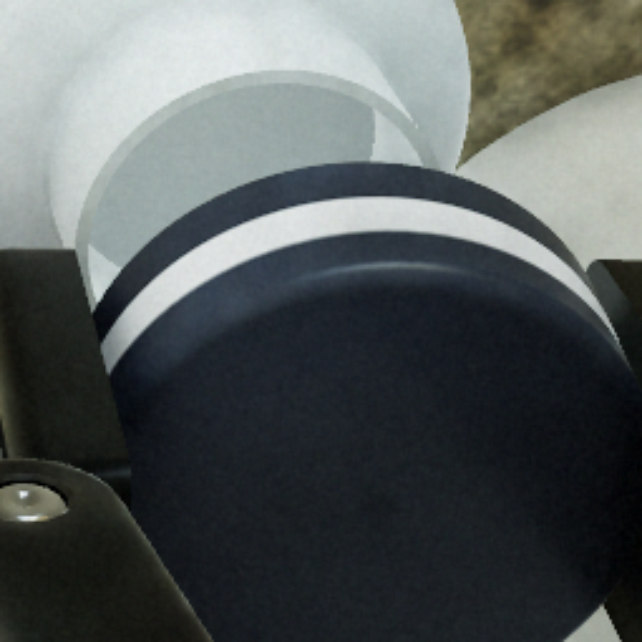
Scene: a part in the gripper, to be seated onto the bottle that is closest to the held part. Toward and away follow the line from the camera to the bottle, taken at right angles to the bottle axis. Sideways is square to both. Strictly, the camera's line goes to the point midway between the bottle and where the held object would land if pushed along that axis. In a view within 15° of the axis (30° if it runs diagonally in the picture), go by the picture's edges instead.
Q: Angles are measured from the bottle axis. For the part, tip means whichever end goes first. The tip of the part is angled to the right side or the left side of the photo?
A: It is angled to the right side.
